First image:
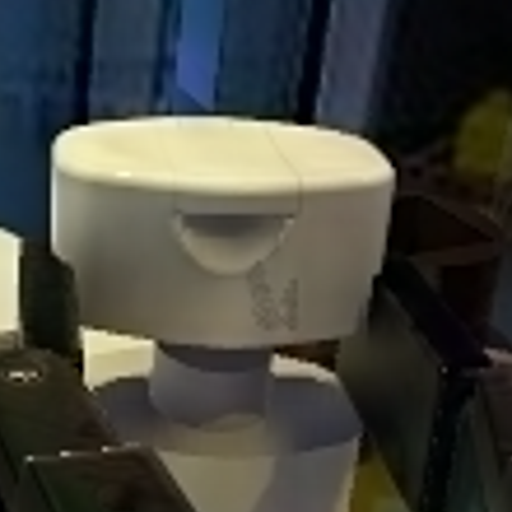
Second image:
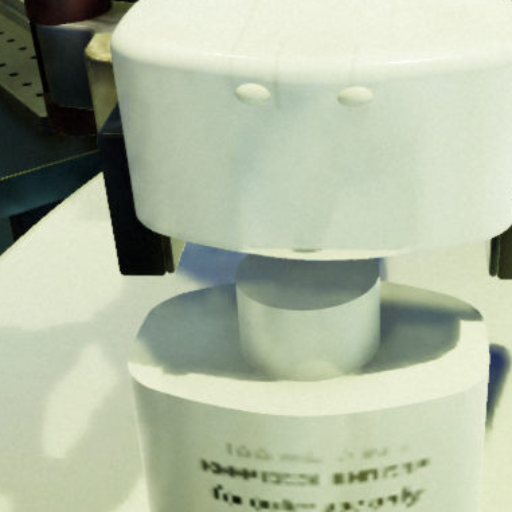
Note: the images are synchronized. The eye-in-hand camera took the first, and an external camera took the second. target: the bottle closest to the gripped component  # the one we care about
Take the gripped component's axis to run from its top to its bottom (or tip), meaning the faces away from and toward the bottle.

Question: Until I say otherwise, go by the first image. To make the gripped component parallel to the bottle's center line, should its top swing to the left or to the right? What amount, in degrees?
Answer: 1 deg right

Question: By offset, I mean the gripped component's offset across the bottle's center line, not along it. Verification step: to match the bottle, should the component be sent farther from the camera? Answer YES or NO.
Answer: YES

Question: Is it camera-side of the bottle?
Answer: Yes.

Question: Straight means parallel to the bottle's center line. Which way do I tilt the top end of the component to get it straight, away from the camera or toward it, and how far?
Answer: Toward the camera, 3 degrees

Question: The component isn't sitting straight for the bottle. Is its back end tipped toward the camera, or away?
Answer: Away

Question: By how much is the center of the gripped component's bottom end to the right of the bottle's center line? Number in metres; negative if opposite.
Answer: -0.0015

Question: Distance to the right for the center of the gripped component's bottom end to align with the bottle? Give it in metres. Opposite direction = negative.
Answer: 0.0015
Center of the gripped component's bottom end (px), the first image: x=207, y=298
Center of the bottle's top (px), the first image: x=214, y=338
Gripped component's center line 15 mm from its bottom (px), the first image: x=215, y=202
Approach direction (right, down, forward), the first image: [-0.03, 0.93, 0.36]
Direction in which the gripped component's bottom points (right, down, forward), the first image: [-0.02, 0.95, 0.31]
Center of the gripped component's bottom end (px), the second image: x=326, y=191
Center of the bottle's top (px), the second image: x=307, y=269
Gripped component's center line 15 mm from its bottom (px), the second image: x=323, y=80
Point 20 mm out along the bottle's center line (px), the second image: x=301, y=122
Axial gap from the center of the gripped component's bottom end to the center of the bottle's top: 0.0091 m
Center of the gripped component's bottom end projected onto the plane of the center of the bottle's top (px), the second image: x=328, y=253
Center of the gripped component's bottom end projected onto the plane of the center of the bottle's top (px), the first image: x=202, y=351

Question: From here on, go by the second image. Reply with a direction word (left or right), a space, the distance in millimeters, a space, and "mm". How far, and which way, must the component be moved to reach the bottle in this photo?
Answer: left 2.8 mm

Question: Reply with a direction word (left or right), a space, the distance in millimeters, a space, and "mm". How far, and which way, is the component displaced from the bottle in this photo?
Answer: right 2.8 mm
